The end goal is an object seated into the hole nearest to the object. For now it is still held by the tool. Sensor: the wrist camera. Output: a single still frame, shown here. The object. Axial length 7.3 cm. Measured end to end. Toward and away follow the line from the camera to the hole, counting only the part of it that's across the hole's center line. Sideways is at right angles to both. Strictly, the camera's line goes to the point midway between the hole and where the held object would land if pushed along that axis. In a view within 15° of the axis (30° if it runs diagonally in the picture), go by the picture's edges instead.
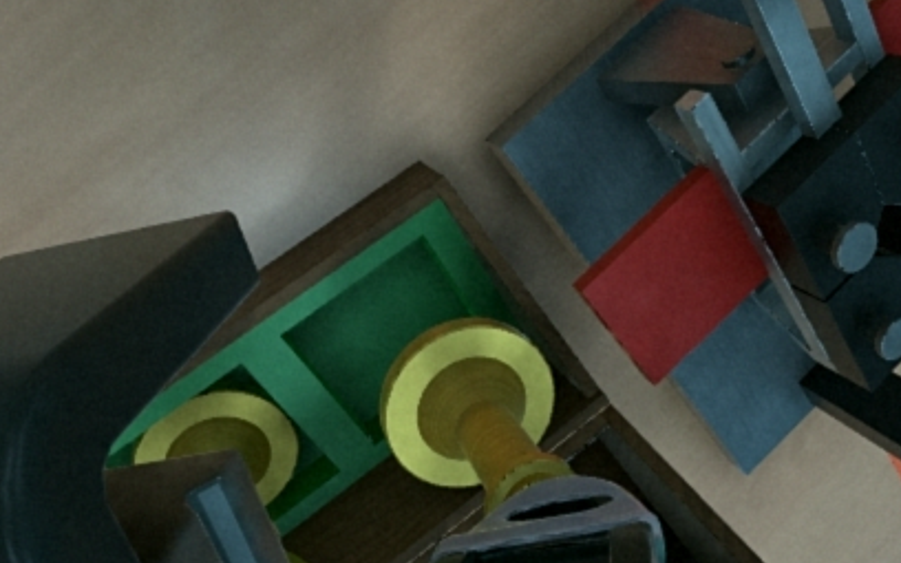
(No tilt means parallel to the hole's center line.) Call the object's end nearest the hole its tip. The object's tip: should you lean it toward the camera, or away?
toward
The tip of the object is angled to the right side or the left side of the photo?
It is angled to the right side.
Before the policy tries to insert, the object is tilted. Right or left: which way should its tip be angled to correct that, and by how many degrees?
Left, 3 degrees
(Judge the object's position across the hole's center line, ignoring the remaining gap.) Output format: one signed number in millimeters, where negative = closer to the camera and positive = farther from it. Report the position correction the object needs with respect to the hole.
-3.3
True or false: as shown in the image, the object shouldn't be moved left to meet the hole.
False
